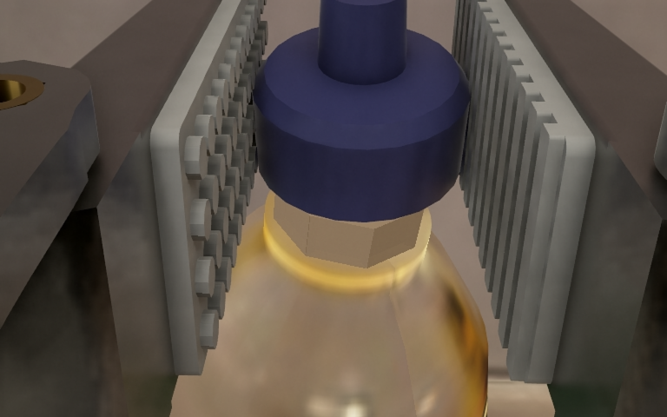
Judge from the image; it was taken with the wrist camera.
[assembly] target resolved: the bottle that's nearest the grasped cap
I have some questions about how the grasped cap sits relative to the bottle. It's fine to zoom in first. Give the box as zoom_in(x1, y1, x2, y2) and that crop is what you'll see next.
zoom_in(200, 0, 610, 410)
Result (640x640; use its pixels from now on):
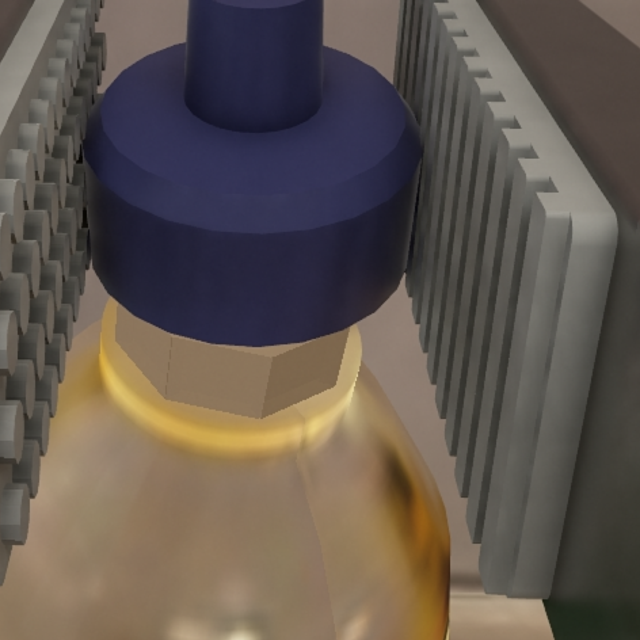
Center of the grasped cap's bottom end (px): (248,240)
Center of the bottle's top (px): (243,270)
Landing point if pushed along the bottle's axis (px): (243,271)
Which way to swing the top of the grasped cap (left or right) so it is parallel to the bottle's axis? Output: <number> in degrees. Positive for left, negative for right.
-6
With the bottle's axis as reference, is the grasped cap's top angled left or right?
Left
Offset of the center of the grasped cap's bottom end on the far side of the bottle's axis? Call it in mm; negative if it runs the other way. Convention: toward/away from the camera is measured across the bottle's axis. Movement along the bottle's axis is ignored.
-0.1
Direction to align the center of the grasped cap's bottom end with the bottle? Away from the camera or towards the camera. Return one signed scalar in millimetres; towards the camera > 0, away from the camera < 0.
-0.1
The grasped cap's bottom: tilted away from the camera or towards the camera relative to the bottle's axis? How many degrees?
1° towards
